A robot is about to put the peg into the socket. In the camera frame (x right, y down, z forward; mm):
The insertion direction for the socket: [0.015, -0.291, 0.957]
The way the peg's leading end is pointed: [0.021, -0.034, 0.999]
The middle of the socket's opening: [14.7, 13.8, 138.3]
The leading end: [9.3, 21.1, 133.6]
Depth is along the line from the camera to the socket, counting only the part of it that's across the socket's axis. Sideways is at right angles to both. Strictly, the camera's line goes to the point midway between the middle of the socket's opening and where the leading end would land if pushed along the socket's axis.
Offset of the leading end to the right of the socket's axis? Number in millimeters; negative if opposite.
-6
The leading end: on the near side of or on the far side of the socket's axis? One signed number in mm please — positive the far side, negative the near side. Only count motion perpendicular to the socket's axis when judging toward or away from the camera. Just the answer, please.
5
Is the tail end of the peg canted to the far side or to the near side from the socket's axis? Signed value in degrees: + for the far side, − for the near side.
-14.8
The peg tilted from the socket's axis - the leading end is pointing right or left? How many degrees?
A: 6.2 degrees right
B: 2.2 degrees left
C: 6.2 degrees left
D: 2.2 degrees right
B
